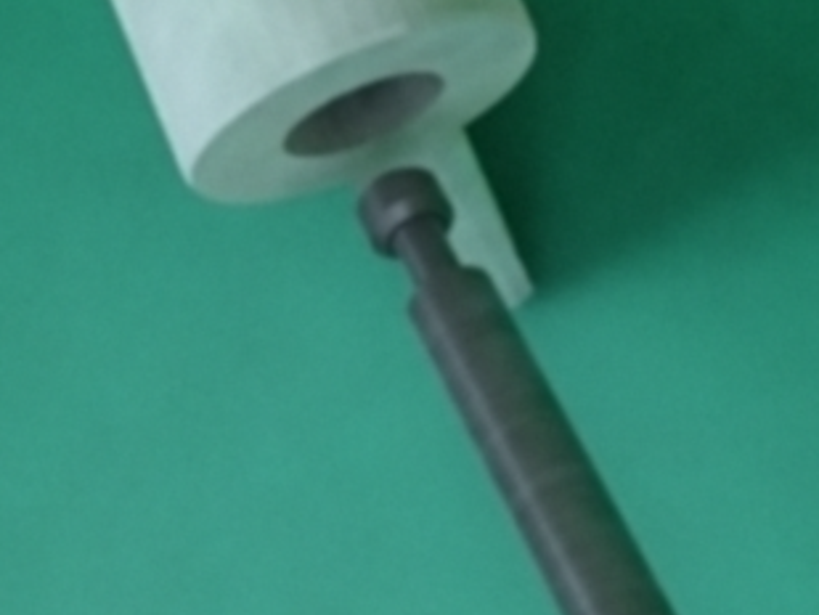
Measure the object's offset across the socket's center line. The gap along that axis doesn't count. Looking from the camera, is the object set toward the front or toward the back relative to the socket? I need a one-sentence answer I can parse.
It is set toward the back.
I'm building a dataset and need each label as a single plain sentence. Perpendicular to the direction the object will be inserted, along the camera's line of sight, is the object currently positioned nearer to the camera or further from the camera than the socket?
It is positioned further from the camera.
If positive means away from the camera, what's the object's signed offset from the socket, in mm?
+7.4 mm
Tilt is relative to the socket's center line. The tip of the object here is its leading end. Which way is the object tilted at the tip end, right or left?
Left
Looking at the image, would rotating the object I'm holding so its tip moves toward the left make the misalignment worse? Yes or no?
Yes
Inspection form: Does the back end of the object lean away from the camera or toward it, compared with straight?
The back end leans 24° toward the camera.
